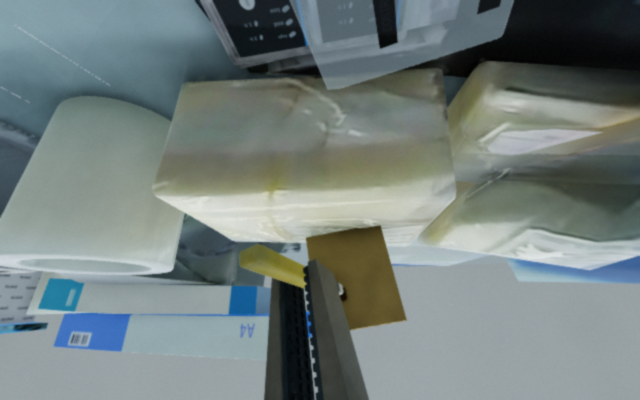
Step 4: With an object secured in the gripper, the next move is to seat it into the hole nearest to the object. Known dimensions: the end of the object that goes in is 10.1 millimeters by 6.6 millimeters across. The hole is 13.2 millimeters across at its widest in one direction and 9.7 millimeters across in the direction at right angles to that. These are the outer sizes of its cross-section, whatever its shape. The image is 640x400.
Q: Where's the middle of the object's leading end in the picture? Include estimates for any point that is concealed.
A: [336, 291]
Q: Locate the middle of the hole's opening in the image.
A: [336, 294]
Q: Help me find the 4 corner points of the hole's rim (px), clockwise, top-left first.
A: [325, 288], [344, 284], [347, 300], [327, 303]
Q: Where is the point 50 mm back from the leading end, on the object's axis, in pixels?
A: [295, 274]
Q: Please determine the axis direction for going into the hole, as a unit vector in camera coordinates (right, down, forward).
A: [0.12, 0.38, 0.91]
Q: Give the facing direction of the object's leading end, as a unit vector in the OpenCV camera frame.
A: [0.44, 0.45, 0.78]
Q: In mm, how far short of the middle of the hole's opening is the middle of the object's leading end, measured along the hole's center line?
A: Can't tell exactly when looking along the axis: about 6 to 25 mm. A side view would help.
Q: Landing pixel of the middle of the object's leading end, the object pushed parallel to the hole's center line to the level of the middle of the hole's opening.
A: [337, 291]
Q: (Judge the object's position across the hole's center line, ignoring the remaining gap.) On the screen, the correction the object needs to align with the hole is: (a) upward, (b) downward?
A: (b) downward
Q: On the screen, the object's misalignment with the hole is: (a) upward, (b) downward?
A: (a) upward
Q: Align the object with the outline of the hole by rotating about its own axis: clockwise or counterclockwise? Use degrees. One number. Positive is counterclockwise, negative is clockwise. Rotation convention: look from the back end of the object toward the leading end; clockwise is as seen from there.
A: -4.6
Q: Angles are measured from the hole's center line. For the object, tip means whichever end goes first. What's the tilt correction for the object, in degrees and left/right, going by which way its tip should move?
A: 19.0° left
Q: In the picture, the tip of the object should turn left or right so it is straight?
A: left
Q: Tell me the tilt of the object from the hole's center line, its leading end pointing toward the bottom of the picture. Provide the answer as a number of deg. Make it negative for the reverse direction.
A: +6.5
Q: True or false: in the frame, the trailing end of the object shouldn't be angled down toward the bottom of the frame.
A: False
